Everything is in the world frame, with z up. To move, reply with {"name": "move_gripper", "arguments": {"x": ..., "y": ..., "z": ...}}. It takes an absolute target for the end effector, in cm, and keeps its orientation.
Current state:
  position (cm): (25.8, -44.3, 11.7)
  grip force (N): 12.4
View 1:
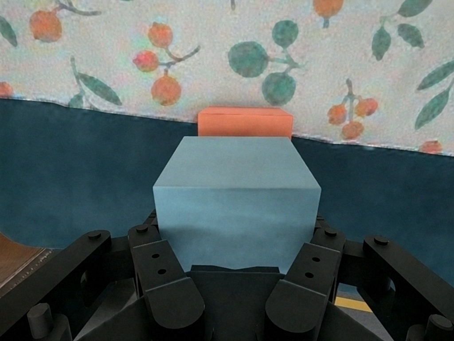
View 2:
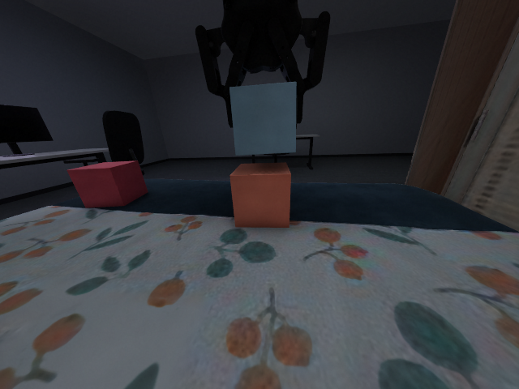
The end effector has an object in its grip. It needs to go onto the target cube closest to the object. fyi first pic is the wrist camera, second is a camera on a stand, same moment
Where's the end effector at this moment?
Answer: (25.8, -44.3, 11.7)
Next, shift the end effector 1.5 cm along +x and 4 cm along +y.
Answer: {"name": "move_gripper", "arguments": {"x": 27.3, "y": -40.3, "z": 11.7}}
